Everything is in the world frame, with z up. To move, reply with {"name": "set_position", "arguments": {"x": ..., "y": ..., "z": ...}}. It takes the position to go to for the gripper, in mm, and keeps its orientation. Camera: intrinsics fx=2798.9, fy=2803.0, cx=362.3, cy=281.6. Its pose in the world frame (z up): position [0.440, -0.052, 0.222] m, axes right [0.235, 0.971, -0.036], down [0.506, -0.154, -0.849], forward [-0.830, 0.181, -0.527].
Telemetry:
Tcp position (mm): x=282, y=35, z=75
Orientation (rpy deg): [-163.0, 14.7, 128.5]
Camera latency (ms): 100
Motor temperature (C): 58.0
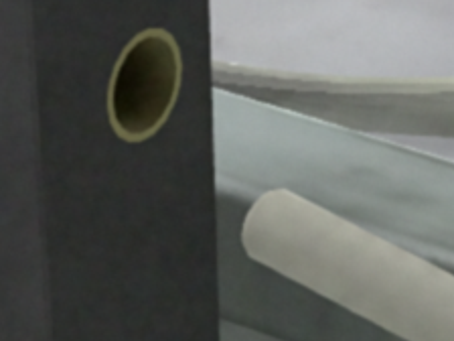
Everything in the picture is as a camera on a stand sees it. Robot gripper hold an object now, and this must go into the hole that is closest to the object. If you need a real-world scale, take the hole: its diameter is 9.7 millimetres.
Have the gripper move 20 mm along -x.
{"name": "set_position", "arguments": {"x": 262, "y": 35, "z": 75}}
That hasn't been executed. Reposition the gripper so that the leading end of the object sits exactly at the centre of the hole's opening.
{"name": "set_position", "arguments": {"x": 266, "y": 27, "z": 82}}
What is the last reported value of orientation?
[-163.0, 14.7, 128.5]
